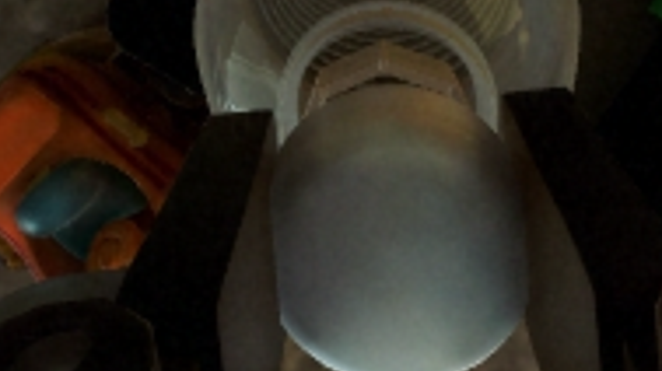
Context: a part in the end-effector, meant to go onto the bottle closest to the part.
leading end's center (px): (393, 208)
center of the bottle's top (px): (388, 153)
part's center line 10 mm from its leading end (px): (397, 258)
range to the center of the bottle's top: 10.2 cm
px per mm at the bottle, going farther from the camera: 8.5
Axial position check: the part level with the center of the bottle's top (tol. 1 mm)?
no
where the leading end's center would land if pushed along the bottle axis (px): (391, 178)
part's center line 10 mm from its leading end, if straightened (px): (395, 259)
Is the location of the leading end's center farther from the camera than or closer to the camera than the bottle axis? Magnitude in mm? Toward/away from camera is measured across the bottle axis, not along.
3.0 mm farther
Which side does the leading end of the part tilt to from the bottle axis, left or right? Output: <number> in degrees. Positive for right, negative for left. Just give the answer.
-1
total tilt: 1°
